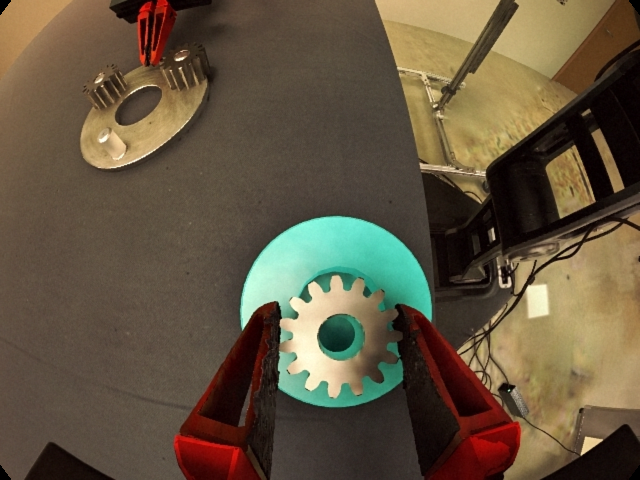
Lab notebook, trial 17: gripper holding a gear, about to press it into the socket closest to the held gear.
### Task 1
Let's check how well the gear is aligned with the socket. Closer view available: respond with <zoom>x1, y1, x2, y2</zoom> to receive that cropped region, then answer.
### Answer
<zoom>200, 230, 420, 450</zoom>
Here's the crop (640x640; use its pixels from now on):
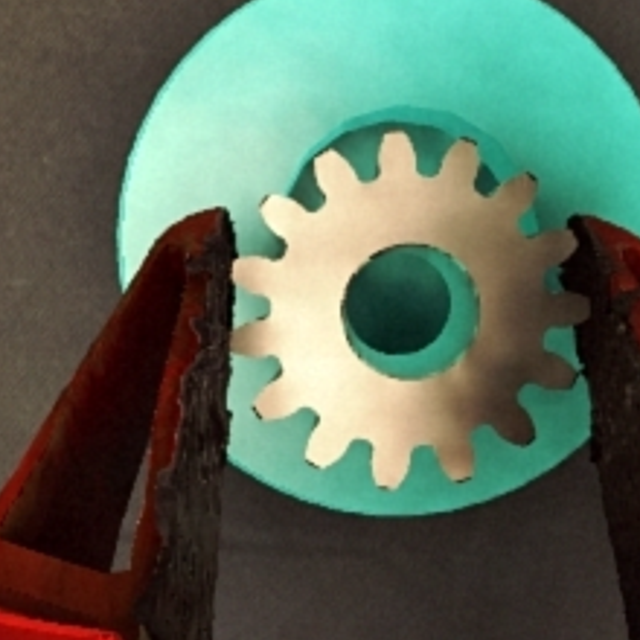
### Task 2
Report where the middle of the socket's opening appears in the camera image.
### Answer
(410, 235)
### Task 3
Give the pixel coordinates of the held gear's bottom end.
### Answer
(398, 303)
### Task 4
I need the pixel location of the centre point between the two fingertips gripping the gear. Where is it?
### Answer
(403, 257)
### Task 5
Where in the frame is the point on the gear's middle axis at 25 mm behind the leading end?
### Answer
(410, 311)
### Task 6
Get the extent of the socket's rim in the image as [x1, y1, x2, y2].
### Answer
[278, 105, 538, 364]
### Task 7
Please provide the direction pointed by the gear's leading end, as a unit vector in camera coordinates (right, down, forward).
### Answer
[0.00, 0.31, 0.95]
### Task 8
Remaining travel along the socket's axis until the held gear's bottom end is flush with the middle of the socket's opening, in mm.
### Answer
Unclear from nearly end-on: probably 10 to 24 mm. A side view would settle it.
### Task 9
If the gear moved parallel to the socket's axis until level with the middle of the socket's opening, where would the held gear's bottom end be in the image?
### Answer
(384, 298)
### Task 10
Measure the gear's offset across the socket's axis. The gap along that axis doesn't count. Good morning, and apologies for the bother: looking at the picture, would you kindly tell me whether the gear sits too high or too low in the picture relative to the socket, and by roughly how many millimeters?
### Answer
Too low, by 10 mm
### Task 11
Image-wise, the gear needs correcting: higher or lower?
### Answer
Higher
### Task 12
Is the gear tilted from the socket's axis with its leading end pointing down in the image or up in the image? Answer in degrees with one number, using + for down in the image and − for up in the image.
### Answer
1
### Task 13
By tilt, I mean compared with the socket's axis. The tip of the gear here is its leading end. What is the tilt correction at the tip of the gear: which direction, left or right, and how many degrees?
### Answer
Left, 5°
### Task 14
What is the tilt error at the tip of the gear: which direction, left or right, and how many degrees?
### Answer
Right, 5°
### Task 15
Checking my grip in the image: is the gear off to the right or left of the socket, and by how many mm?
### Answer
Left, 4 mm
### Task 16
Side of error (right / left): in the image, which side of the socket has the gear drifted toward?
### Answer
Left
